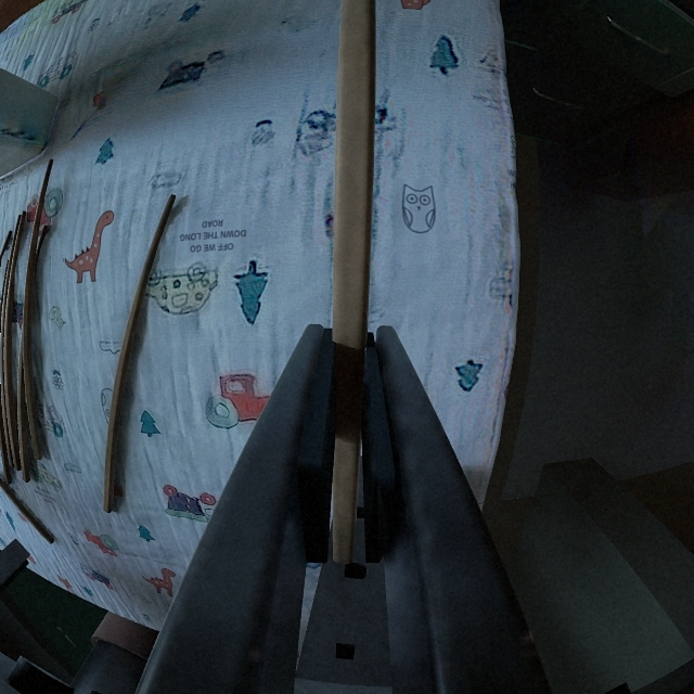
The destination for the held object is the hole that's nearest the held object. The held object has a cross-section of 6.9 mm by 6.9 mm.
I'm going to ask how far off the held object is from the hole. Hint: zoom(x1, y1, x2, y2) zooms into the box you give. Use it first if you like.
zoom(280, 500, 400, 620)
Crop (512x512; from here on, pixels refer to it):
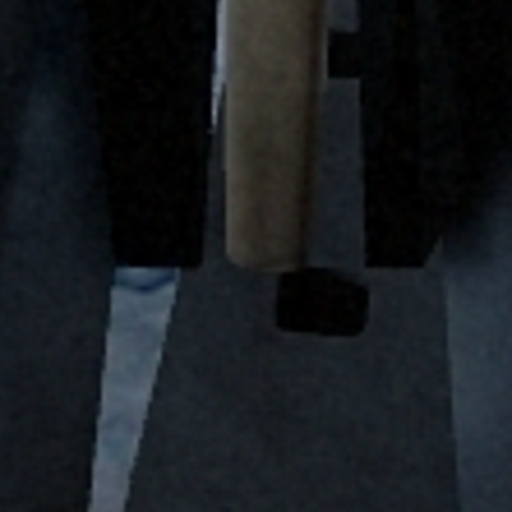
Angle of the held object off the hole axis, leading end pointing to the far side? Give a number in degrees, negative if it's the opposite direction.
+13
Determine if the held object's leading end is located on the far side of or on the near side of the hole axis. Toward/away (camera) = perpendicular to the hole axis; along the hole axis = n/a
far side
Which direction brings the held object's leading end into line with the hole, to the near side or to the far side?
near side
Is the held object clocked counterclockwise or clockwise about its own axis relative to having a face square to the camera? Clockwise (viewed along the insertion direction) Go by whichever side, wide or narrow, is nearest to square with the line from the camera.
clockwise
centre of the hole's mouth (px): [322, 300]
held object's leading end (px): [270, 246]
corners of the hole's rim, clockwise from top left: [280, 264], [371, 271], [365, 337], [270, 330]
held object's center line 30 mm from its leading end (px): [277, 45]
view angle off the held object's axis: 29°
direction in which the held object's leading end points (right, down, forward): [-0.02, 0.90, 0.43]
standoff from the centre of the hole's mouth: 5 mm
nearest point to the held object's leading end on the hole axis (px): [324, 267]
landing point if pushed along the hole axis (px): [269, 280]
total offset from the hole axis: 5 mm
